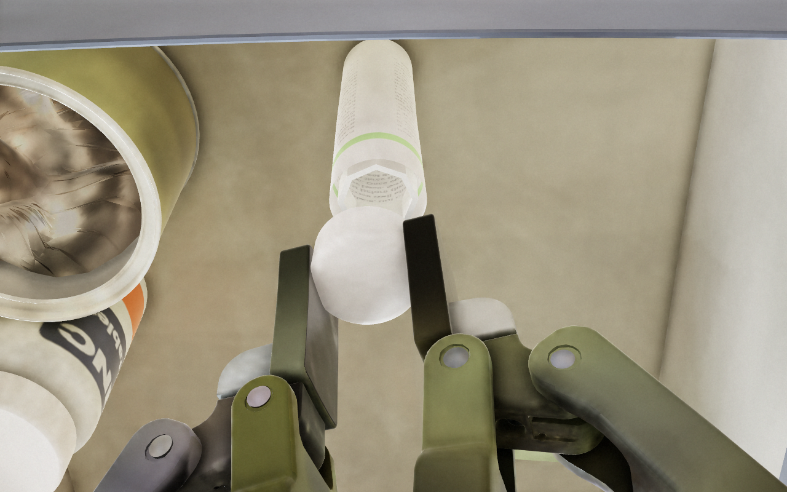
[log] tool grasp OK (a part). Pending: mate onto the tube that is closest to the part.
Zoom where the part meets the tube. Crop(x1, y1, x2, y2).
crop(270, 110, 460, 300)
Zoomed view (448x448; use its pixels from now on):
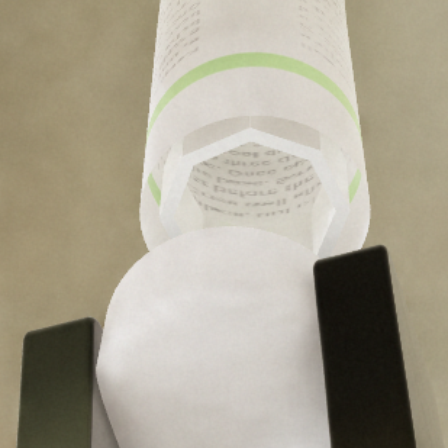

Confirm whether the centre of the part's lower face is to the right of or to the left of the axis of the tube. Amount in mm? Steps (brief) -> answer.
Leading end at (231, 336), tube at (254, 214)
Gap along the axis ≈ 15.0 mm
Pushed straight on, it lands at (233, 260)
Its miss has a component of 20.6 px to the left
Scale that way ≈ 9.61 px/mm
Offset = 20.6 / 9.61 = 2.1 mm
Answer: left, 2.1 mm

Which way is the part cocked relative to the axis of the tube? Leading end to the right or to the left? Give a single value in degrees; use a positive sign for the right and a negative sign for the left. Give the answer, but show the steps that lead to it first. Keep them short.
Leading end at (231, 336)
10 mm back along its center line: (227, 383)
If it were straight, that would be at (229, 392)
The difference has a component of 2.0 px to the left
At about 10.68 px/mm, that's 2.0 / 10.68 = 0.2 mm
Its back end leans asin(0.2 / 10) = 1° that way, so its leading end points to the right
Answer: 1

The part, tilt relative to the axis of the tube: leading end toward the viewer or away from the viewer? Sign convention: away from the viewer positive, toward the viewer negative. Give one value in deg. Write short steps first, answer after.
Leading end at (231, 336)
10 mm back along its center line: (227, 383)
If it were straight, that would be at (229, 392)
The difference has a component of 8.4 px toward the viewer
At about 8.9 px/mm, that's 8.4 / 8.9 = 0.9 mm
Its back end leans asin(0.9 / 10) = 5° that way, so its leading end points away from the viewer
Answer: 5

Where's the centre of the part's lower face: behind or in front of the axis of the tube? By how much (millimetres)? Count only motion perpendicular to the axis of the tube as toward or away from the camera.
behind, 5.5 mm

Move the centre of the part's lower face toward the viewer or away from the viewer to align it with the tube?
toward
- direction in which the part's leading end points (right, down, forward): [0.00, -0.44, 0.90]
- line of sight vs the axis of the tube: 28 degrees
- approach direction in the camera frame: [-0.01, -0.52, 0.85]
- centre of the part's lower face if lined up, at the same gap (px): (254, 288)
